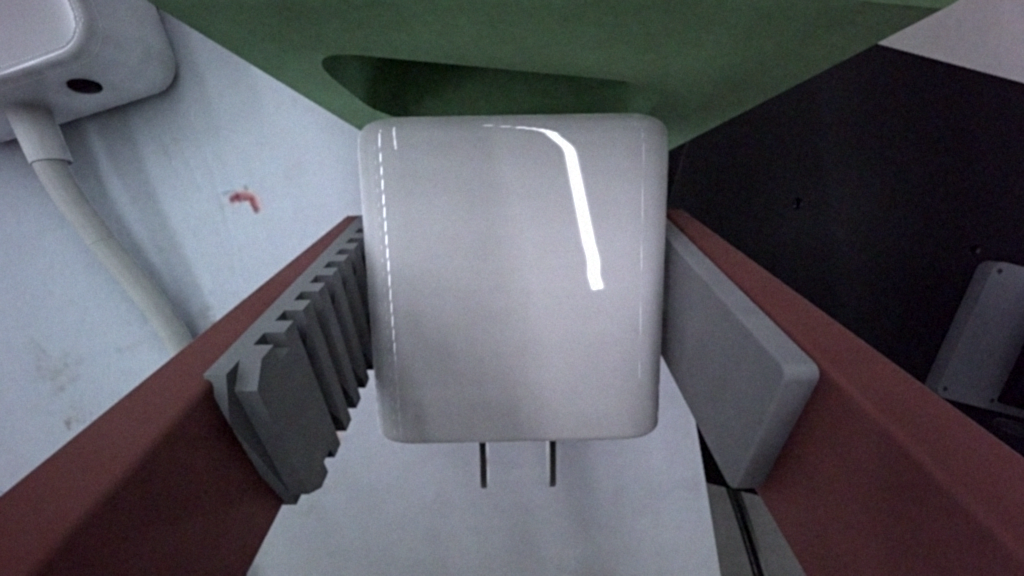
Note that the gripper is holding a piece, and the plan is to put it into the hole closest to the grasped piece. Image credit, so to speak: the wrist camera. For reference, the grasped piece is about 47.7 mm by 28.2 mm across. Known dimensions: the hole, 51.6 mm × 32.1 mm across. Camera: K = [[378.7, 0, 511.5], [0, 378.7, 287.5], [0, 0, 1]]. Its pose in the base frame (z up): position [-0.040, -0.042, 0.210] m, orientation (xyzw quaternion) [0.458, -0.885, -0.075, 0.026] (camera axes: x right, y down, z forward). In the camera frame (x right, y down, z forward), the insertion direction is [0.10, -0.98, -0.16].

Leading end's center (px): (512, 136)
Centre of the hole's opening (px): (493, 105)
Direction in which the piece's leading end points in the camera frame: [-0.02, -0.99, -0.14]
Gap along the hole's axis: 5.5 mm
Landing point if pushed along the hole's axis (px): (515, 102)
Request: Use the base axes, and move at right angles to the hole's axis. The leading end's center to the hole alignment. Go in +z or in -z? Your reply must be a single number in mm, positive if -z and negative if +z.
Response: 2.7
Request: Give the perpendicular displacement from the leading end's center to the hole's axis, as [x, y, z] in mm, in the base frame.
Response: [2.5, 2.9, -2.7]
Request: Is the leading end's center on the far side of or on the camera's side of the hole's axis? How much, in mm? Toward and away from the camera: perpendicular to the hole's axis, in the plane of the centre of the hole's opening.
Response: 3.0 mm to the camera's side
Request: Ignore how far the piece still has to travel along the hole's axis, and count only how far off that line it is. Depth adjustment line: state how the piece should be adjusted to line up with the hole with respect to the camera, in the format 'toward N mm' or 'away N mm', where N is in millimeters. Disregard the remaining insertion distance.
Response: away 3.0 mm
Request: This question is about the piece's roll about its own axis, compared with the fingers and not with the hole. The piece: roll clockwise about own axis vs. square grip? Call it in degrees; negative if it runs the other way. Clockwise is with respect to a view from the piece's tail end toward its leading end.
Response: 0
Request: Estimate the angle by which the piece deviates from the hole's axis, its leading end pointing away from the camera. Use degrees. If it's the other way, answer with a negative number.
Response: 2
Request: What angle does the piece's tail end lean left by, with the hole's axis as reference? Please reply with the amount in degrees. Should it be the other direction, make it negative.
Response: -7
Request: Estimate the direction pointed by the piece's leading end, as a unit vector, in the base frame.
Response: [0.83, -0.56, -0.02]
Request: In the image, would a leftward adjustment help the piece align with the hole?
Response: Yes
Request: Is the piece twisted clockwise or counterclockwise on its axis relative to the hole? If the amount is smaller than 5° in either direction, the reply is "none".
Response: none
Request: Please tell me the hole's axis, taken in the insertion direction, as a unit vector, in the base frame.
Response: [0.76, -0.65, 0.00]
